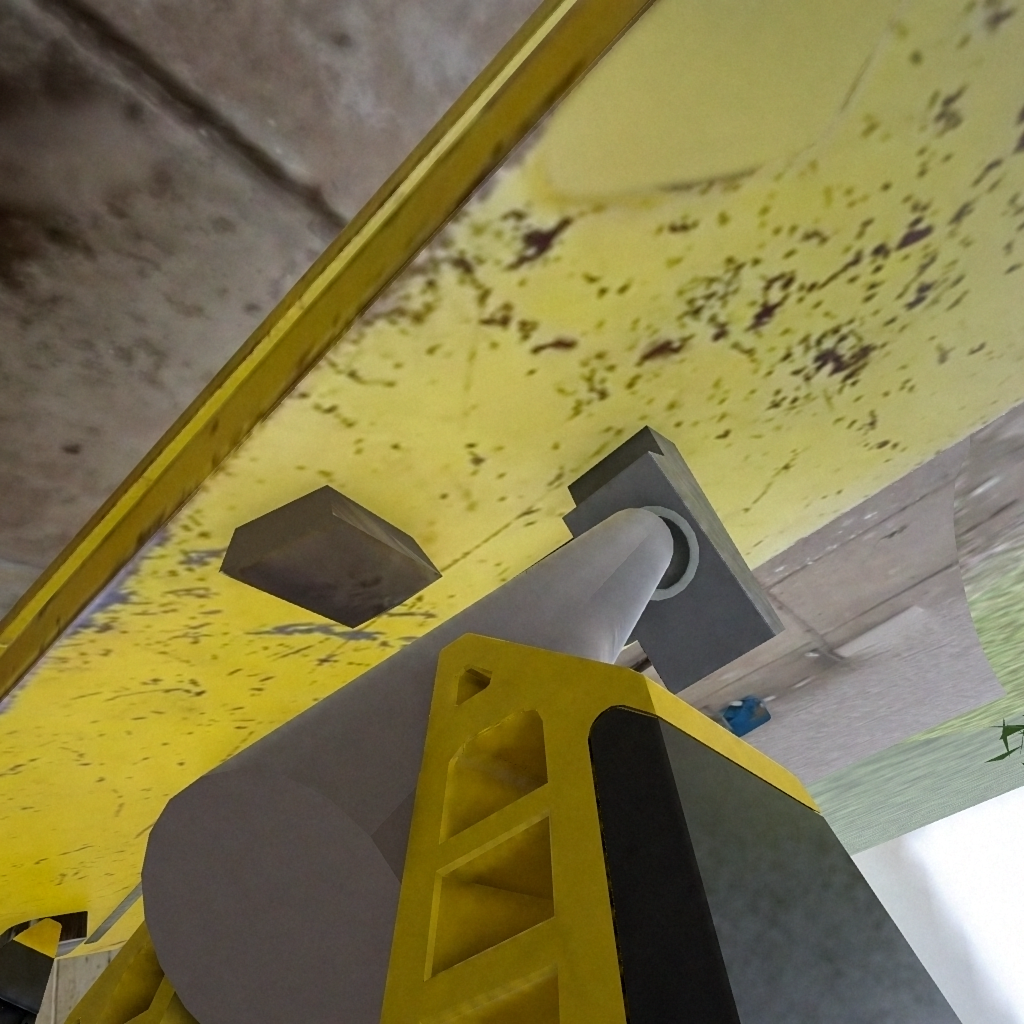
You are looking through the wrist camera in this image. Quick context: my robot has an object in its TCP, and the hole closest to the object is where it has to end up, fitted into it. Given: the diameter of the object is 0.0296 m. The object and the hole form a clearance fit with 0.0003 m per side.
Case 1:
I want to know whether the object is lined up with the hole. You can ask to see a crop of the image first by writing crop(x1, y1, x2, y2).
crop(460, 430, 740, 710)
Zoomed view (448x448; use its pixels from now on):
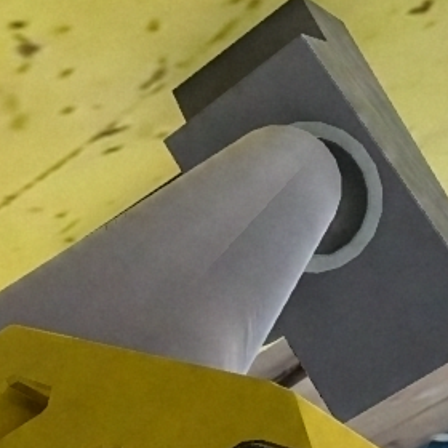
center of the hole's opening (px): x=307, y=196
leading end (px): x=279, y=185
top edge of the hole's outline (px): x=304, y=135
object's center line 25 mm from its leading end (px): x=263, y=202
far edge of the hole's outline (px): x=249, y=199
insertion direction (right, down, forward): [0.51, 0.03, 0.86]
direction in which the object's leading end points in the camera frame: [0.31, -0.11, 0.94]
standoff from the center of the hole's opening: 6 mm
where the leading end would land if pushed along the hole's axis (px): x=288, y=185
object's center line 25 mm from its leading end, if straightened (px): x=240, y=186
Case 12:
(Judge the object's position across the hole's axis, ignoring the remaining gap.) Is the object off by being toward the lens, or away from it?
Away from the lens, 5 mm.
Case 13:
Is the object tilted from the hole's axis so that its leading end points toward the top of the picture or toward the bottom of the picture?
up
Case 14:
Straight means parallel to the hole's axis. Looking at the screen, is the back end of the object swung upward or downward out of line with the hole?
downward
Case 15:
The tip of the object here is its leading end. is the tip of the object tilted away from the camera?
yes
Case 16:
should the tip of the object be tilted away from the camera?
no
